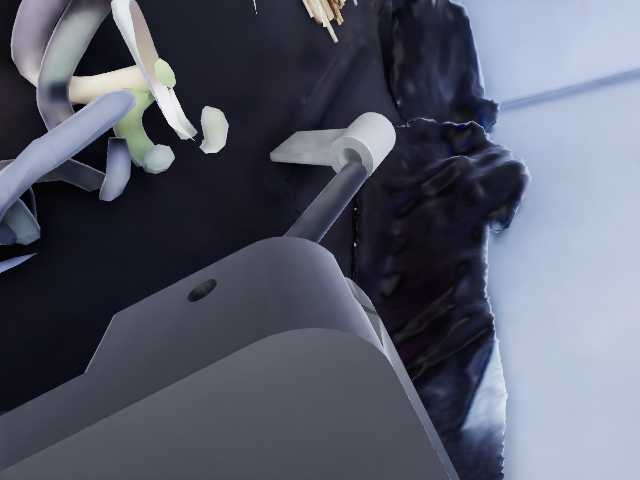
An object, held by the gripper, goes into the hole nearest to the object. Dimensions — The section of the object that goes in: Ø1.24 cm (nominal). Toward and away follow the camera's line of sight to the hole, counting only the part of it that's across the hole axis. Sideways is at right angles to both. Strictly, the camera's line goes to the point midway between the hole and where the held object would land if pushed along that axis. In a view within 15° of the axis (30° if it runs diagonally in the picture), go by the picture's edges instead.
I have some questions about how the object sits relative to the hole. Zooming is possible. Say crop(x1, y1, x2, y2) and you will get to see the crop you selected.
crop(290, 120, 410, 240)
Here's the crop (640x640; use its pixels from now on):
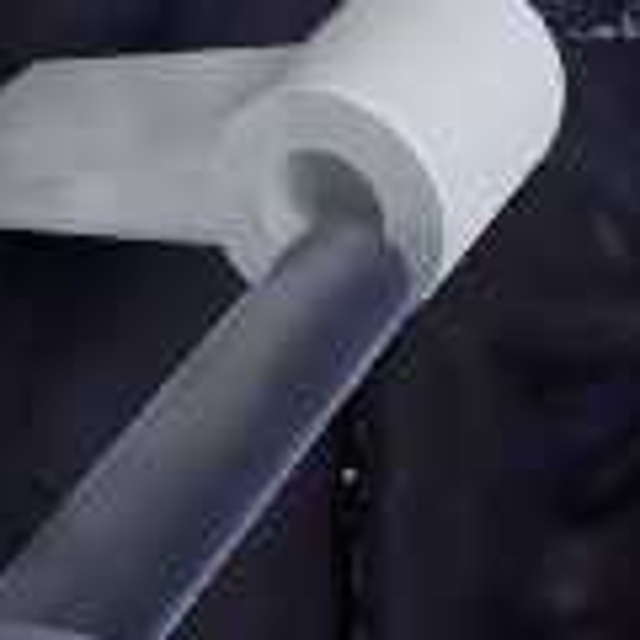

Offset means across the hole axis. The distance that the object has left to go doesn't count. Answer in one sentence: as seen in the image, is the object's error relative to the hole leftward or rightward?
Its error is rightward.

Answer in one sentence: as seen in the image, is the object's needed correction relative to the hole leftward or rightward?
Its needed correction is leftward.

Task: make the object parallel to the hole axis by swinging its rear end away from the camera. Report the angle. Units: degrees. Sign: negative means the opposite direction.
0

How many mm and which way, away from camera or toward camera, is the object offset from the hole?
7.1 mm toward the camera.

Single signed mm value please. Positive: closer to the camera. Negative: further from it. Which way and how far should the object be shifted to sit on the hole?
-7.1
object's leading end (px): (349, 278)
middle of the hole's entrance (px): (322, 213)
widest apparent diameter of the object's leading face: 137 px
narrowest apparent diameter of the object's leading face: 107 px
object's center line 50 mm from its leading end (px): (75, 616)
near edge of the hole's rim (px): (359, 170)
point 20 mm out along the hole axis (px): (226, 316)
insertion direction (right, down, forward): [0.48, -0.59, 0.65]
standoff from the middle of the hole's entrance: 13.3 mm
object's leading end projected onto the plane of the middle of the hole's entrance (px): (408, 209)
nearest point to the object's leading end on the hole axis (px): (260, 280)
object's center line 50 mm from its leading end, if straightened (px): (65, 605)
